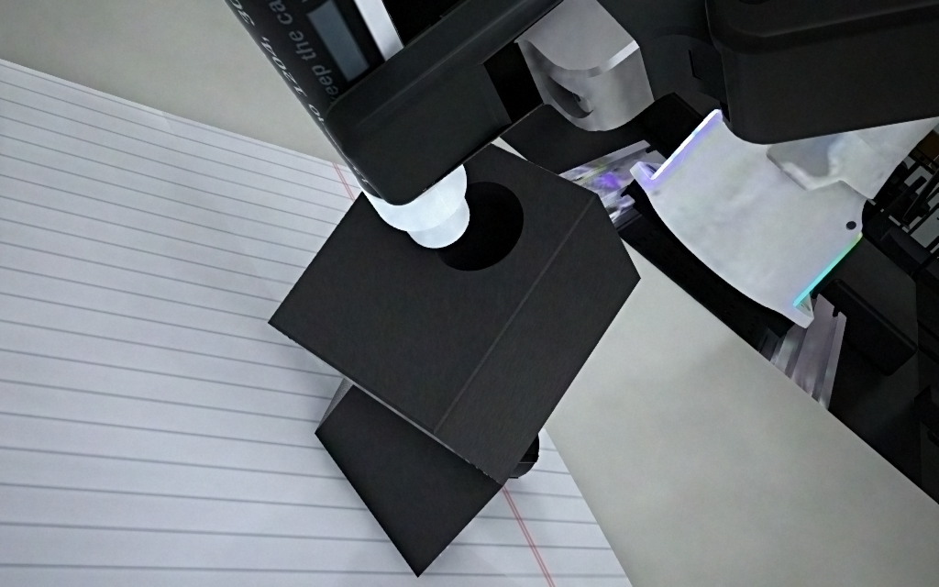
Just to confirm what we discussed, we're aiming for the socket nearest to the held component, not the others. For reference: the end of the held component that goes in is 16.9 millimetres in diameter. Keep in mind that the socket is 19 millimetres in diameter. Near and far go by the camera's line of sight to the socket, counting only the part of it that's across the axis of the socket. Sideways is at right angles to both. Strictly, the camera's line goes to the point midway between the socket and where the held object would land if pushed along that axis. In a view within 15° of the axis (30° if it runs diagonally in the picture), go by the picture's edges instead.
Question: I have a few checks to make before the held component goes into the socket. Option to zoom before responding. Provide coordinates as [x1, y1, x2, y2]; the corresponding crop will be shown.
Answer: [160, 20, 540, 400]
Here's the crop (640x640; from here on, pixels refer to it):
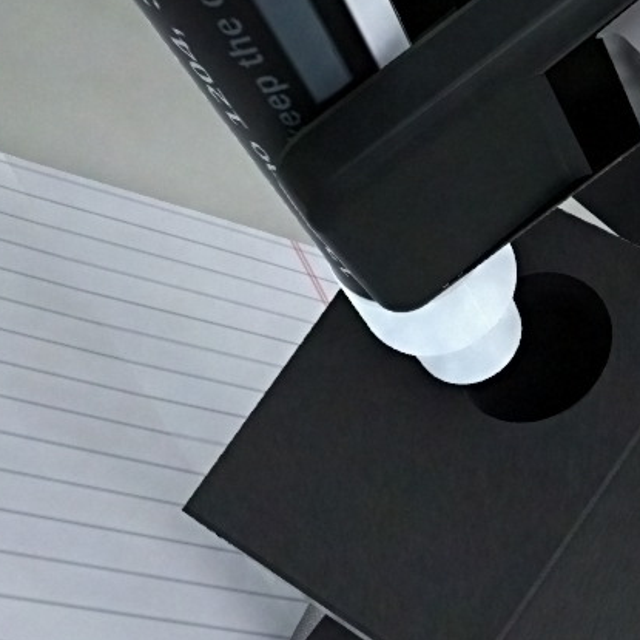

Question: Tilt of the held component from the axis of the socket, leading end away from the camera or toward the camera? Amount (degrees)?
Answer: away, 6°

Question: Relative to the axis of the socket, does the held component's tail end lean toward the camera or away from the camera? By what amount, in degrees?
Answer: toward, 6°
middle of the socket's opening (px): (532, 346)
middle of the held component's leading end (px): (468, 333)
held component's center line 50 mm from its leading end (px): (318, 81)
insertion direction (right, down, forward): [0.34, 0.38, 0.86]
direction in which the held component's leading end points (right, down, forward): [0.23, 0.36, 0.90]
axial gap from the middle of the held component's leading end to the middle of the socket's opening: 10 mm
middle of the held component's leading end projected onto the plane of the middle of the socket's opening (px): (499, 372)
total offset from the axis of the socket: 5 mm
